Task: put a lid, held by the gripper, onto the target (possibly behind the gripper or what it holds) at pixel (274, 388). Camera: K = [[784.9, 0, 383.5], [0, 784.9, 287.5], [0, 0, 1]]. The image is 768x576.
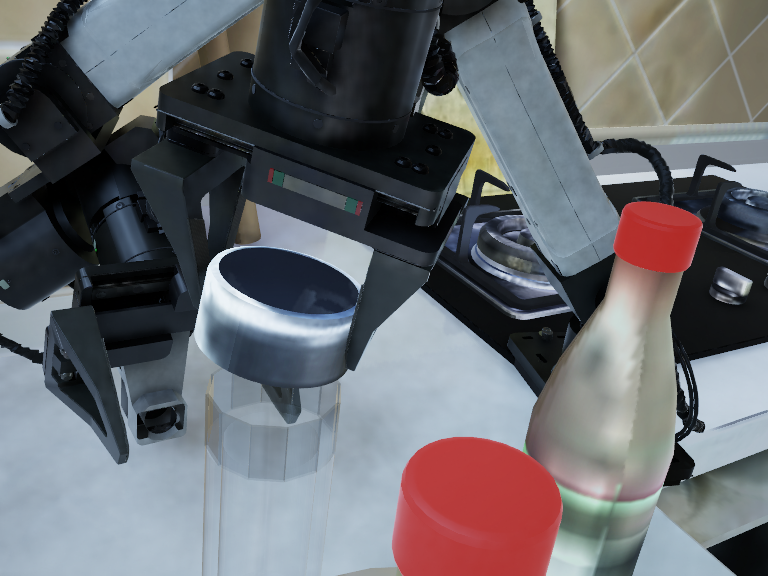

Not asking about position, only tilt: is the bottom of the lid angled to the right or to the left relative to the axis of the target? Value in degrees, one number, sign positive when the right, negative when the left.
-9.5
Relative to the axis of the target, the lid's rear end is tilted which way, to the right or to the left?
right
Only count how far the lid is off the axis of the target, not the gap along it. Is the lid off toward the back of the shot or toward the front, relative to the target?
Toward the front
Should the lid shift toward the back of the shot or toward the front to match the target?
Toward the back
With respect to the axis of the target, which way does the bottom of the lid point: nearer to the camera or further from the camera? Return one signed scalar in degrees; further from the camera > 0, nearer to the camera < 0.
-1.4
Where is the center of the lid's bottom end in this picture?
(273, 344)
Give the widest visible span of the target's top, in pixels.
136
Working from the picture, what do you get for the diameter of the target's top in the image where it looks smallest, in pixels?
74
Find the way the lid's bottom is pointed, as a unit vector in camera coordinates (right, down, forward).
[-0.27, 0.88, 0.38]
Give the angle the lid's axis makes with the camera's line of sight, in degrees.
61.4
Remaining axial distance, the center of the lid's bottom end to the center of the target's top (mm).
25 mm
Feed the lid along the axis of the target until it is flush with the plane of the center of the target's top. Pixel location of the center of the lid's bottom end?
(270, 393)
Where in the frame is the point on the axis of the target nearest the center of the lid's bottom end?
(277, 339)
